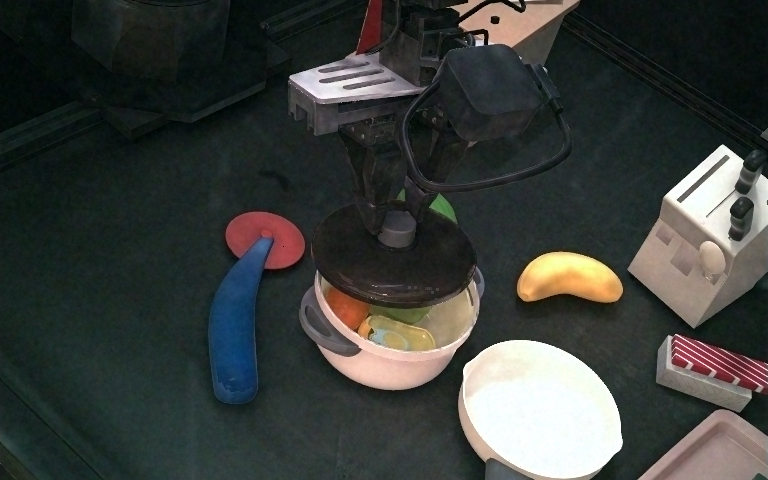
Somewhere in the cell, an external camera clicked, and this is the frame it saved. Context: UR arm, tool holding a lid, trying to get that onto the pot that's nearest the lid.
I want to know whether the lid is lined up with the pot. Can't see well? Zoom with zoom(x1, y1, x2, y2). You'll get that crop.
zoom(220, 170, 520, 470)
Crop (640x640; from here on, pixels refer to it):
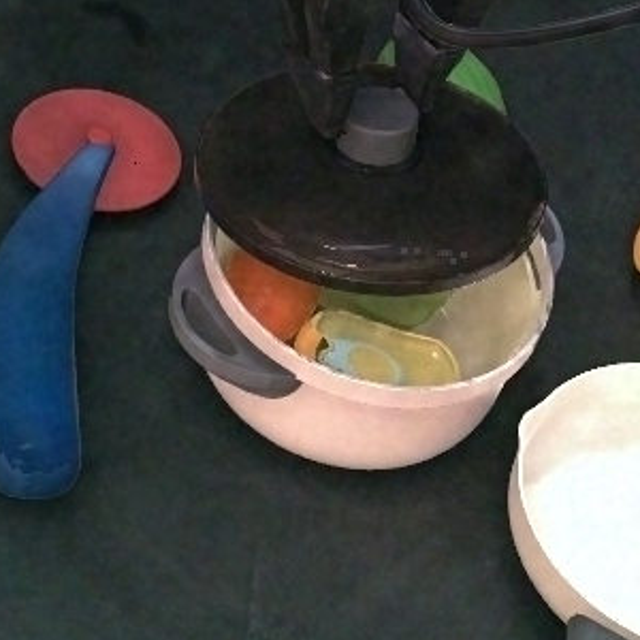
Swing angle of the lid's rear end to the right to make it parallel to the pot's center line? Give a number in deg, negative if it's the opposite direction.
9.3
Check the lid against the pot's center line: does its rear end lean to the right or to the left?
Left
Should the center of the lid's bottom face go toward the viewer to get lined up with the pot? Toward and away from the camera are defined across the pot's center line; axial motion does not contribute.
Yes
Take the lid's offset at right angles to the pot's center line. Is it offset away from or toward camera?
Away
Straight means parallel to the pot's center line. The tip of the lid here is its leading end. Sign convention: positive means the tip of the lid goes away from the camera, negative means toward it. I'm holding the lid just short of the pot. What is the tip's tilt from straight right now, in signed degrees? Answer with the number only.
-5.6
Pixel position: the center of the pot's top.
[382, 247]
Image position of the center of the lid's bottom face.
[370, 182]
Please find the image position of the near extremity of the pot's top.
[336, 375]
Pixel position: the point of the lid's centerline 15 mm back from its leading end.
[375, 146]
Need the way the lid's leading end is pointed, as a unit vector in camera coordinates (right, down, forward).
[-0.11, 0.79, 0.60]
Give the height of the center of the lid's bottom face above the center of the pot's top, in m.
0.0147
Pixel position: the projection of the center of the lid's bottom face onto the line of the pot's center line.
[394, 217]
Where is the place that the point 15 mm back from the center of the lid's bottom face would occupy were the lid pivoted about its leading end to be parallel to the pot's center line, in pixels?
[381, 151]
